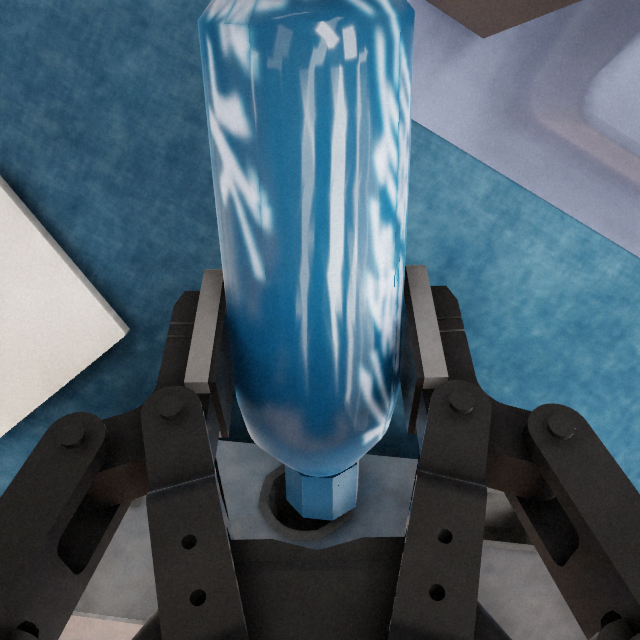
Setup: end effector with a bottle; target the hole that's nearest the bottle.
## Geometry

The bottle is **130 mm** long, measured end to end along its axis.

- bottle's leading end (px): (322, 493)
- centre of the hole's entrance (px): (307, 496)
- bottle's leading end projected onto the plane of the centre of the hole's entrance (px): (322, 496)

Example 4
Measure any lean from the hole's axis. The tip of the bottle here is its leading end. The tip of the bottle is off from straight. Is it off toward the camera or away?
toward

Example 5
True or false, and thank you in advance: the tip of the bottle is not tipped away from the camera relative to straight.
True

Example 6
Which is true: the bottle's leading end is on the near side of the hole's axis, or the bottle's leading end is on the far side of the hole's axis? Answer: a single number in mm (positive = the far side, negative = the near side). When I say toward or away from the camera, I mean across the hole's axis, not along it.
-0.5

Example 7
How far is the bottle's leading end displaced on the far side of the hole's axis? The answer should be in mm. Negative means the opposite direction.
-0.5

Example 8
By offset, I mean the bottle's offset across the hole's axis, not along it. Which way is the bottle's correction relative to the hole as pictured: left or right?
Left

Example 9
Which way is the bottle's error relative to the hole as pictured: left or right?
Right
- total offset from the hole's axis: 4.7 mm
